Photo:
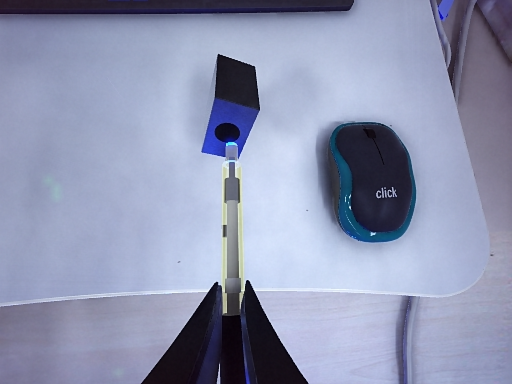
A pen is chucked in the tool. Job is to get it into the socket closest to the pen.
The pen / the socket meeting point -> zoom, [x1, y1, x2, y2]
[170, 110, 270, 210]
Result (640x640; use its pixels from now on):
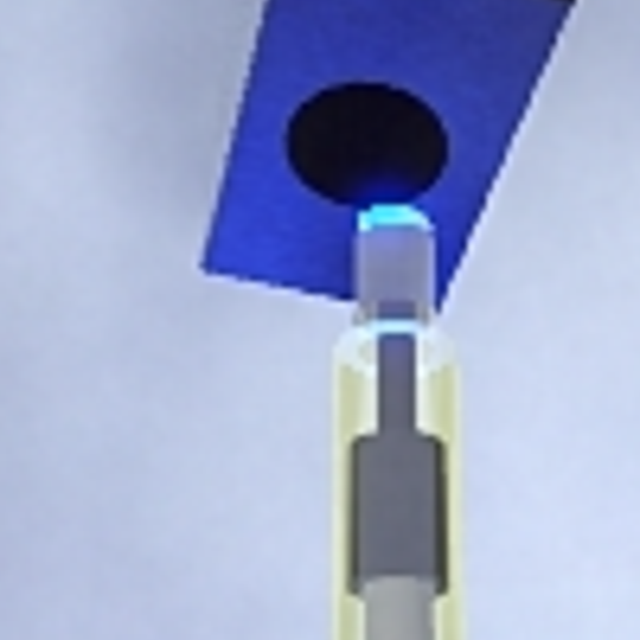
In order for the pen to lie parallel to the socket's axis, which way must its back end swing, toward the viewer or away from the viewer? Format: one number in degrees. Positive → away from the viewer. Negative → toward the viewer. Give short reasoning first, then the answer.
Leading end at [394, 227]
20 mm back along its center line: [397, 452]
If it were straight, that would be at [394, 418]
The difference has a component of 40.1 px away from the viewer
At about 8.3 px/mm, that's 40.1 / 8.3 = 4.8 mm
Its back end leans asin(4.8 / 20) = 14° that way, so its leading end points toward the viewer
Answer: -14
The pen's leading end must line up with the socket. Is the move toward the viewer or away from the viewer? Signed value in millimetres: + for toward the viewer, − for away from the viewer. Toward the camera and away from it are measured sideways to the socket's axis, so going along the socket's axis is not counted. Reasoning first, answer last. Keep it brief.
Leading end at [394, 227], socket at [367, 148]
Gap along the axis ≈ 8.4 mm
Pushed straight in, it lands at [394, 157]
Its miss has a component of 7.7 px away from the viewer
Scale that way ≈ 9.23 px/mm
Offset = 7.7 / 9.23 = 0.8 mm
Answer: 0.8
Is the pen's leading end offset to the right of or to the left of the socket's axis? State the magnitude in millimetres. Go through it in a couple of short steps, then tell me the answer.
Leading end at [394, 227], socket at [367, 148]
Gap along the axis ≈ 8.4 mm
Pushed straight in, it lands at [394, 157]
Its miss has a component of 27.7 px to the right
Scale that way ≈ 11.96 px/mm
Offset = 27.7 / 11.96 = 2.3 mm
Answer: Right, 2.3 mm
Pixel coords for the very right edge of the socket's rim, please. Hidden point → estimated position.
[448, 151]
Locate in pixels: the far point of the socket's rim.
[367, 209]
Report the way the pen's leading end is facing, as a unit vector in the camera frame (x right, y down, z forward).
[-0.05, -0.93, 0.36]
